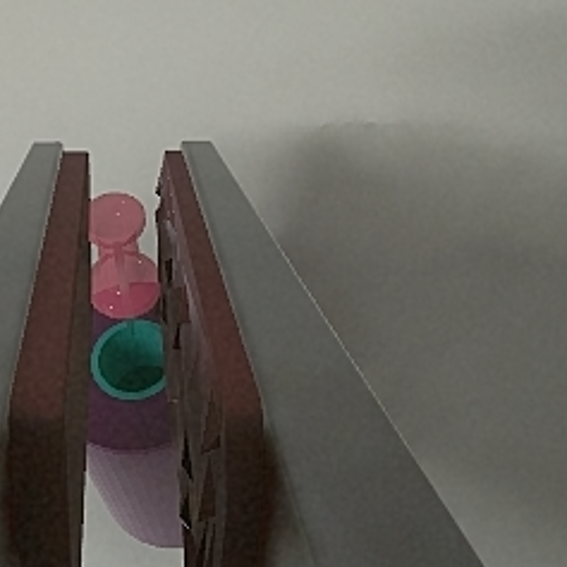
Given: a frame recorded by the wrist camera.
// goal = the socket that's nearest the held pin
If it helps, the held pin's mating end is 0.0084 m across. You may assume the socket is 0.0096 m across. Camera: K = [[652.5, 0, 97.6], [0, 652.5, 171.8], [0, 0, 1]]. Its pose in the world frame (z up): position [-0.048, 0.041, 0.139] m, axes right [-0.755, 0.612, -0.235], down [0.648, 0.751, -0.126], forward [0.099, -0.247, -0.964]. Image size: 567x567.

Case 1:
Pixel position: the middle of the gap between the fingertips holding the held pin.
(122, 233)
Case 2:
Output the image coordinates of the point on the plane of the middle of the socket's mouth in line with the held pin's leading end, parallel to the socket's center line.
(134, 340)
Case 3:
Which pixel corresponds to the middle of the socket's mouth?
(134, 357)
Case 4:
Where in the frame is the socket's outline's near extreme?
(144, 390)
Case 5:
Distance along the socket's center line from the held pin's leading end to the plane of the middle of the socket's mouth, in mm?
1 mm
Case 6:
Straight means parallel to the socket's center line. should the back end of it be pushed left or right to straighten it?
left
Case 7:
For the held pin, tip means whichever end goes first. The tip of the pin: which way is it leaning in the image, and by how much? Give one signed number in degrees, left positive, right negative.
5°
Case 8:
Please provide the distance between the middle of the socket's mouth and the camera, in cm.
8.8 cm
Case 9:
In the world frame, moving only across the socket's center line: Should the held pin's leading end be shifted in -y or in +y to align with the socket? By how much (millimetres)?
2 mm +y
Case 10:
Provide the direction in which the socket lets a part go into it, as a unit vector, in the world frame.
[0.37, 0.49, -0.79]
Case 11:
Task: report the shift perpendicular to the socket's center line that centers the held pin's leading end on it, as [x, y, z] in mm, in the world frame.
[1.1, 1.7, 1.6]
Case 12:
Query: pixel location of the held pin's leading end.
(132, 335)
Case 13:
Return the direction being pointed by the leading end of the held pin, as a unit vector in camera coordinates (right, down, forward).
[0.13, 0.72, 0.69]
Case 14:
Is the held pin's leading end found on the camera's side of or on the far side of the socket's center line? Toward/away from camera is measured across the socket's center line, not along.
far side
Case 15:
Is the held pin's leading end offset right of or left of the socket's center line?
right
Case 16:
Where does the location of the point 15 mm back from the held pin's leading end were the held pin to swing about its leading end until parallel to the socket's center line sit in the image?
(110, 265)
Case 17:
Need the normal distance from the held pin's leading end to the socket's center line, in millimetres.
3
